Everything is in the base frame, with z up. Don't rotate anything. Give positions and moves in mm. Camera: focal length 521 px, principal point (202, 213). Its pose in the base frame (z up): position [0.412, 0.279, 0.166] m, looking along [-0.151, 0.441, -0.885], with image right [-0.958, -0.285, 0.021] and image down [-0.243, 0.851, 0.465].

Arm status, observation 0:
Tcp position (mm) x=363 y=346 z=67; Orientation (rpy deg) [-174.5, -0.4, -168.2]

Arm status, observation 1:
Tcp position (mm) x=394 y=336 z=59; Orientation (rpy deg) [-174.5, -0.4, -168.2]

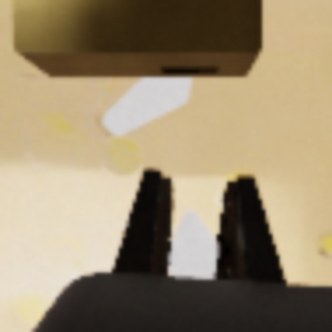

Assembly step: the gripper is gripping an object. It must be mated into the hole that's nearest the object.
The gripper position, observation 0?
x=363 y=346 z=67
